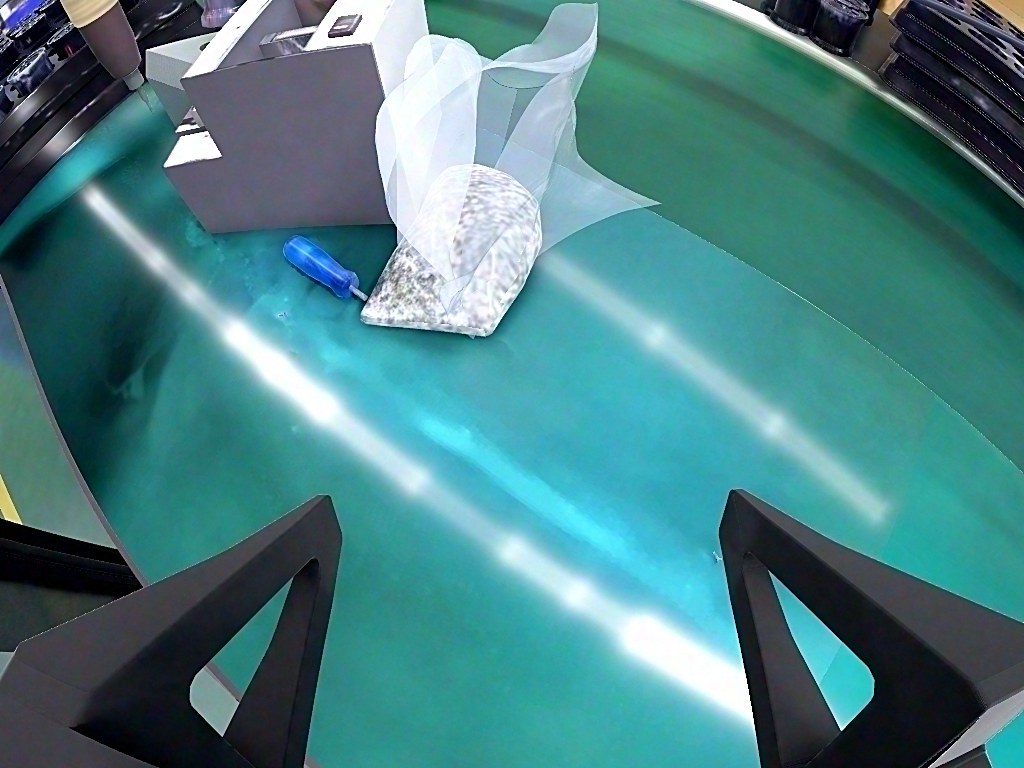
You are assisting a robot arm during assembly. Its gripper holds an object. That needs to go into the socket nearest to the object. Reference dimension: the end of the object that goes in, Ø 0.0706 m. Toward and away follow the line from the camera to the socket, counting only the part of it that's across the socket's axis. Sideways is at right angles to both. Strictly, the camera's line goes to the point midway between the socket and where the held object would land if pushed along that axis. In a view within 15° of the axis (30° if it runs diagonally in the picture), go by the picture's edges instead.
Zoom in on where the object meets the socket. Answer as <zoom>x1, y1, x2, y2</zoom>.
<zoom>160, 0, 280, 120</zoom>
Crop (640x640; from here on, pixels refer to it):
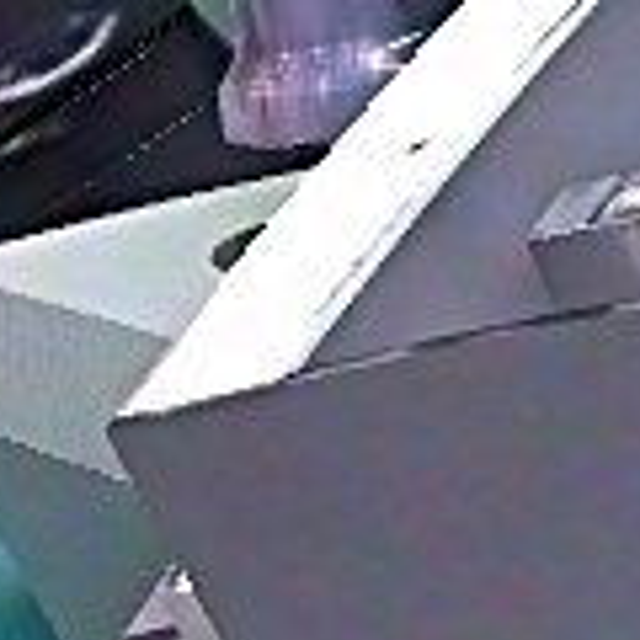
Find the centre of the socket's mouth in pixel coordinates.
(381, 244)
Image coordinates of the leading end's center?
(401, 103)
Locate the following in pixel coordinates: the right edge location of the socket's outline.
(552, 239)
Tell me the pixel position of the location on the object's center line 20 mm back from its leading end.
(394, 9)
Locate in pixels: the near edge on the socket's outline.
(378, 288)
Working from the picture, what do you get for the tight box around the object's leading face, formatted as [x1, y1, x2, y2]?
[226, 65, 577, 148]
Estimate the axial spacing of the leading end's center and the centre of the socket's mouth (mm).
33 mm
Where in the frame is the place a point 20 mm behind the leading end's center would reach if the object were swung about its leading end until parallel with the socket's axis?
(410, 8)
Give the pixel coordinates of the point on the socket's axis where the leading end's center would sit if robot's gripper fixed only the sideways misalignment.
(394, 92)
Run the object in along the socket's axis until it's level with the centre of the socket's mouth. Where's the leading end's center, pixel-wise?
(387, 258)
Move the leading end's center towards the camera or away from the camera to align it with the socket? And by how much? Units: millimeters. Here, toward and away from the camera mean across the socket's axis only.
Hard to tell from this view: probably between 1 mm away and 21 mm away. I'd look again from closer, or from another side.
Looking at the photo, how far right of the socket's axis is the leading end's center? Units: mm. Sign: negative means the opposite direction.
1
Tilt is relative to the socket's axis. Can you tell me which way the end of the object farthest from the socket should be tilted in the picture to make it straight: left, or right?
Right
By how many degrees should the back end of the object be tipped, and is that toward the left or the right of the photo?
9°, toward the right.
